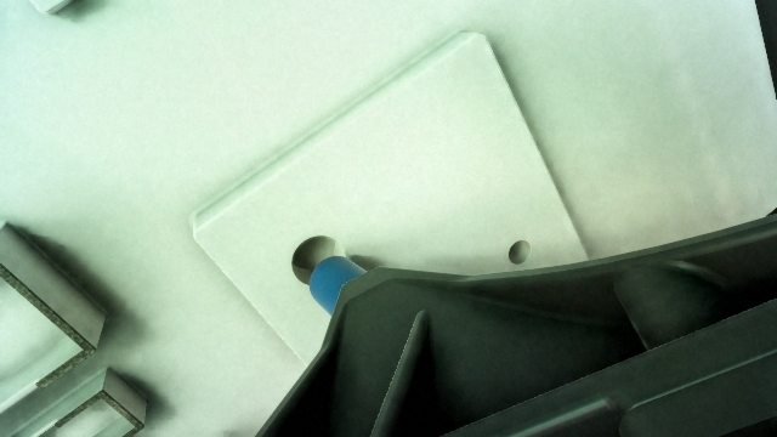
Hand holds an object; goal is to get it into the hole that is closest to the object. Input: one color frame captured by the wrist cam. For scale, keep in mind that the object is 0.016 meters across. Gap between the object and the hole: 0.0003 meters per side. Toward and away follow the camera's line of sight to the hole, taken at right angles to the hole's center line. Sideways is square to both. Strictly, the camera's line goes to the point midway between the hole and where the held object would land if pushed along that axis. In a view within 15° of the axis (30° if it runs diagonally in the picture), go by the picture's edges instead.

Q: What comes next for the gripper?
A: Swing the object's tail end 9° left and 2° farther from the camera, pivoting on its leading end. Shift the object 1 mm left and 4 mm closer to the camera. Then push it straight in.
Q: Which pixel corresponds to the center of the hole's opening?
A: [319, 261]
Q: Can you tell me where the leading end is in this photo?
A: [333, 281]
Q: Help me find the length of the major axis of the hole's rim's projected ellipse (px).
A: 54
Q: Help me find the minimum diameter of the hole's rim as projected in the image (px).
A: 48
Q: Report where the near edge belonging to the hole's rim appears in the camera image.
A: [306, 239]
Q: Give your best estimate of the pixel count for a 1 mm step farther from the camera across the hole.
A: 2.9
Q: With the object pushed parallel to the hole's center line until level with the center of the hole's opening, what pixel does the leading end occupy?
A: [327, 269]
